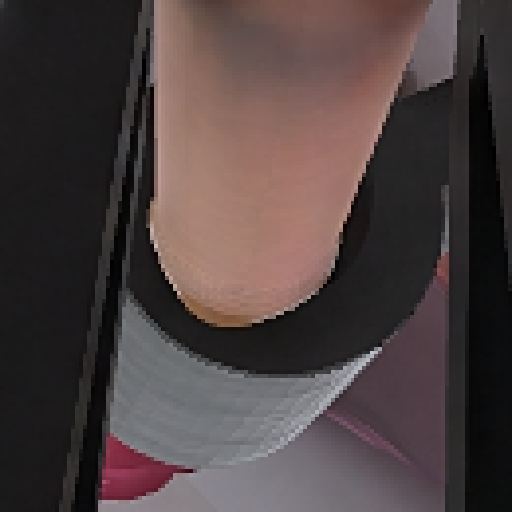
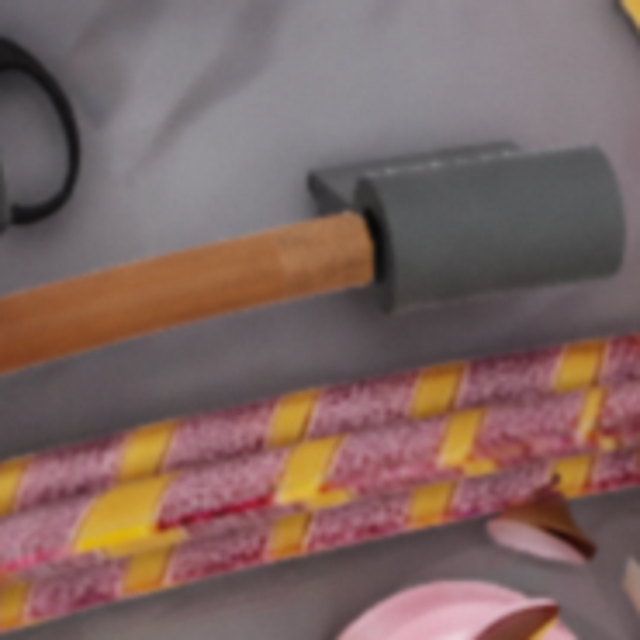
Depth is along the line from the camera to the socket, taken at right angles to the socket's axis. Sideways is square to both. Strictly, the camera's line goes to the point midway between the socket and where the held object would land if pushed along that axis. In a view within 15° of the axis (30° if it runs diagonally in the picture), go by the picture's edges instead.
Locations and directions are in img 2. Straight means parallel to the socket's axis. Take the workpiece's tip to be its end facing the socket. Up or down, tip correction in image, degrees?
Down 2°

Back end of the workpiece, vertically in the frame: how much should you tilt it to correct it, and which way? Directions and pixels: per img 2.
2°, up

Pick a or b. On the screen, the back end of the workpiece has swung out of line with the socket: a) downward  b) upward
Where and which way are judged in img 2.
a

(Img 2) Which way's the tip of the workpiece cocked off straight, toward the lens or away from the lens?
Away

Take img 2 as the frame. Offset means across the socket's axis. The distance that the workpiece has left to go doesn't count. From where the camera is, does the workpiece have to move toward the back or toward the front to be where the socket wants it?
back

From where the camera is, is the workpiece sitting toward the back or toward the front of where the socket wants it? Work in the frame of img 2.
front

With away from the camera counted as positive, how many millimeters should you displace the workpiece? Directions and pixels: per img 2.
5.4 mm
